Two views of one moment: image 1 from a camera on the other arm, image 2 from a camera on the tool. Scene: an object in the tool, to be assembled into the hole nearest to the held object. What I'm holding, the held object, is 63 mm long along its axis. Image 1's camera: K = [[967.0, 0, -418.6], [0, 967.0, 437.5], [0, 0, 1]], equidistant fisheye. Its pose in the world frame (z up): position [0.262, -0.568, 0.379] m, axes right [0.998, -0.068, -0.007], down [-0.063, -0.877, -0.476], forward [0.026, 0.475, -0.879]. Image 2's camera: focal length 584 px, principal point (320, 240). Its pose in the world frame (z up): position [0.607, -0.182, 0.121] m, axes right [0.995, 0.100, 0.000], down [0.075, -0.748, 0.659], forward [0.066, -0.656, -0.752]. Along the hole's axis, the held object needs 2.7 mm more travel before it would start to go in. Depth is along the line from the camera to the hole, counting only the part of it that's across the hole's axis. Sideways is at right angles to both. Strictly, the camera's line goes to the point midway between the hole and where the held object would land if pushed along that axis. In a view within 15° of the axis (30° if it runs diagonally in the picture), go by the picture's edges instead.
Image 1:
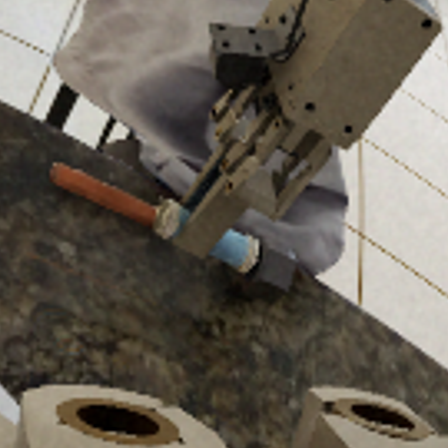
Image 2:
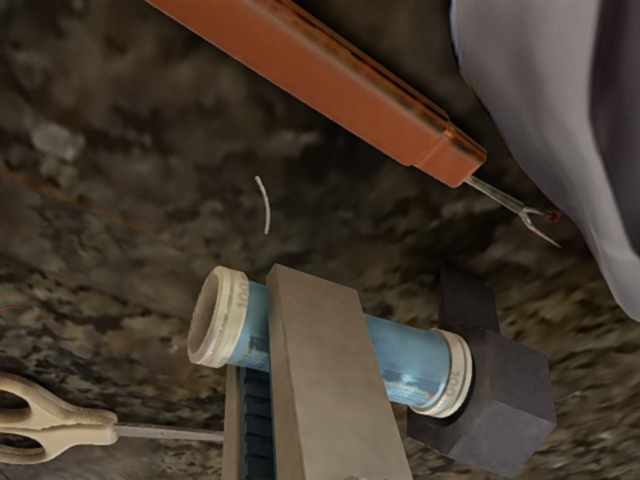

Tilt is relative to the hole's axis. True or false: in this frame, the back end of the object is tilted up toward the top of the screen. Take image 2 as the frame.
False

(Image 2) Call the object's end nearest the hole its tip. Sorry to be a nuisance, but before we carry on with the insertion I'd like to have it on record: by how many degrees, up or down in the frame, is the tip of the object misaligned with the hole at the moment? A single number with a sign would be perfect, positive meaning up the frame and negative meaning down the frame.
+6°

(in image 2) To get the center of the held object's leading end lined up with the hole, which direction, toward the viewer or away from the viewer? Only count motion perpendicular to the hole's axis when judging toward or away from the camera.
Away

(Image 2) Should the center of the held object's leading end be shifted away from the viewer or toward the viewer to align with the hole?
Away
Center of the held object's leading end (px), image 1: (249, 255)
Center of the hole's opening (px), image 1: (253, 262)
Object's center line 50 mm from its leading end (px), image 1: (178, 223)
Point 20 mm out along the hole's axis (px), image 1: (223, 249)
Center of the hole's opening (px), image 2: (444, 384)
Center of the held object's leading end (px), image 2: (445, 375)
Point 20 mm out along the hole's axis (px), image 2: (377, 358)
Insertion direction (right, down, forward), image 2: [0.86, 0.39, 0.34]
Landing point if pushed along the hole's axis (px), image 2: (454, 378)
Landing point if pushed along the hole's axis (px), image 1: (253, 257)

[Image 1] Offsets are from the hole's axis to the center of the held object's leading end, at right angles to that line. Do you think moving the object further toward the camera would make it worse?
No

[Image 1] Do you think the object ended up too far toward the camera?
No
